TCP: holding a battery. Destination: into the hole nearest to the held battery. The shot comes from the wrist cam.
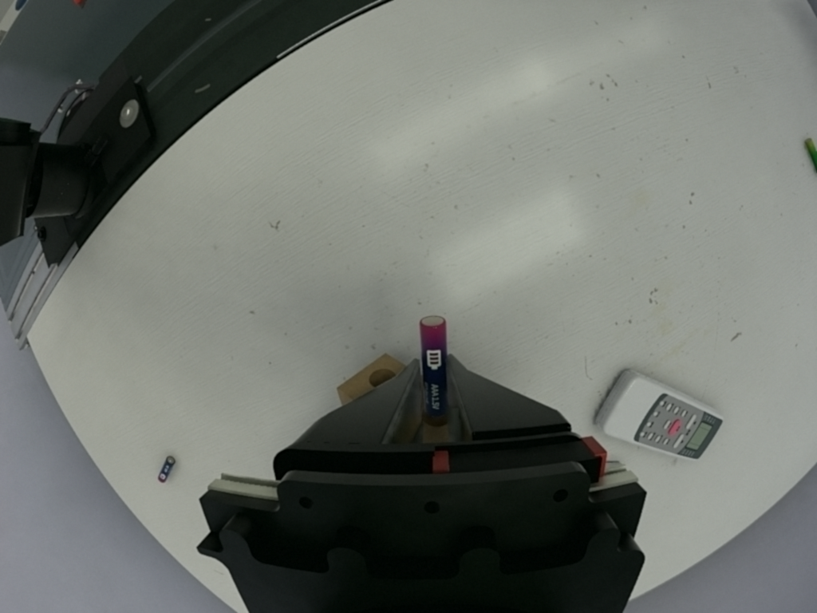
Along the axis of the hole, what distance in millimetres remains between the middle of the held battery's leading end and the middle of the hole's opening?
4 mm

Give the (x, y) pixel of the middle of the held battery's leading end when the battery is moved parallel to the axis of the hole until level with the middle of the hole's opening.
(437,417)

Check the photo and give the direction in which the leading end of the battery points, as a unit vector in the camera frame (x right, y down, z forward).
[0.08, 0.91, 0.41]

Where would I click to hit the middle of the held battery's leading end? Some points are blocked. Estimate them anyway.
(436,411)

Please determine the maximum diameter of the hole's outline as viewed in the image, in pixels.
31 px

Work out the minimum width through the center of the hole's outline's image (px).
24 px

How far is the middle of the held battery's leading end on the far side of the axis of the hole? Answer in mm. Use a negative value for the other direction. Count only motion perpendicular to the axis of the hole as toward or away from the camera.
-2

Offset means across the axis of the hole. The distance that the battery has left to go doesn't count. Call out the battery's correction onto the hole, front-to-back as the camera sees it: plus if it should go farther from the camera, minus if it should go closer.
+2 mm

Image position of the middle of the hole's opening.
(437,414)

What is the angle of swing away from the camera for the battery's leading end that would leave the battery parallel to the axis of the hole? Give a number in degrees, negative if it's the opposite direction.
10

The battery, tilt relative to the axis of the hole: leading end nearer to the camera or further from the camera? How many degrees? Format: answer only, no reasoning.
nearer, 10 degrees

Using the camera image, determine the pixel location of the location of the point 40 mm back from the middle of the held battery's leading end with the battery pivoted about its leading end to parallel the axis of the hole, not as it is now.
(434,342)
